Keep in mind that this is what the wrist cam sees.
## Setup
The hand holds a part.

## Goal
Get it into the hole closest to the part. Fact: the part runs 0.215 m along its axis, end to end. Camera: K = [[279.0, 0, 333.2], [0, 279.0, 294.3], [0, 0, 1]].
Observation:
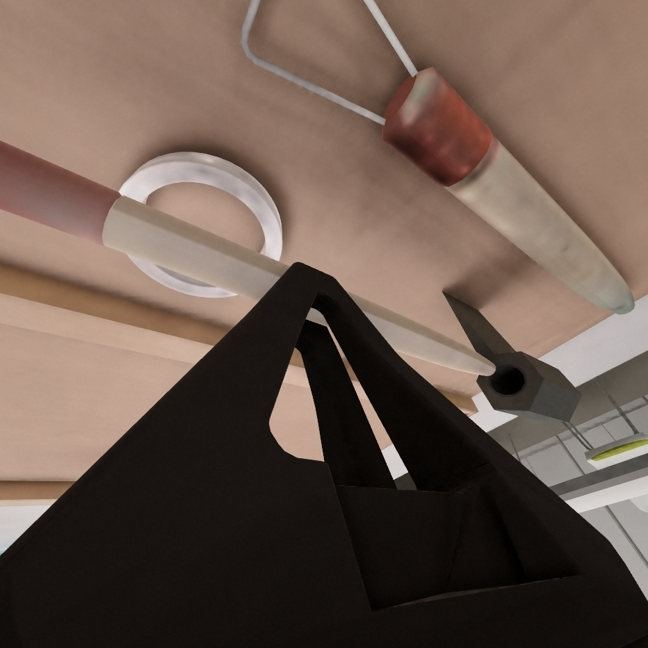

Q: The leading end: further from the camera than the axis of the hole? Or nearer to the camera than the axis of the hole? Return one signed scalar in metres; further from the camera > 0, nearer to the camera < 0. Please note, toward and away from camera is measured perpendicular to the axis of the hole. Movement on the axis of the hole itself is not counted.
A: 0.0070

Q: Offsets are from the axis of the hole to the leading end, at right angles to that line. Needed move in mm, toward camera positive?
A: 7.0 mm

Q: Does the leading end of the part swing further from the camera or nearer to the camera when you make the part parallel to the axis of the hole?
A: Further

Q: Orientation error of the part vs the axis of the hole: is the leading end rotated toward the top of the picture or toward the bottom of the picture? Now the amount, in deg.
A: 1° down

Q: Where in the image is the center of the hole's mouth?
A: (506, 380)

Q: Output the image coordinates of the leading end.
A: (489, 369)

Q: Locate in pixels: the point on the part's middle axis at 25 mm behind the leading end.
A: (455, 356)

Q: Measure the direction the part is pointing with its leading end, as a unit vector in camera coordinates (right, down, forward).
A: [0.83, 0.35, 0.43]

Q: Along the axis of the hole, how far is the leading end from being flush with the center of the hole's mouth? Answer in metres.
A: 0.0029 m

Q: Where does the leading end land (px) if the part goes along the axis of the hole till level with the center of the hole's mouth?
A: (493, 371)

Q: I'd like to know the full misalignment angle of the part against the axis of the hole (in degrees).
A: 3
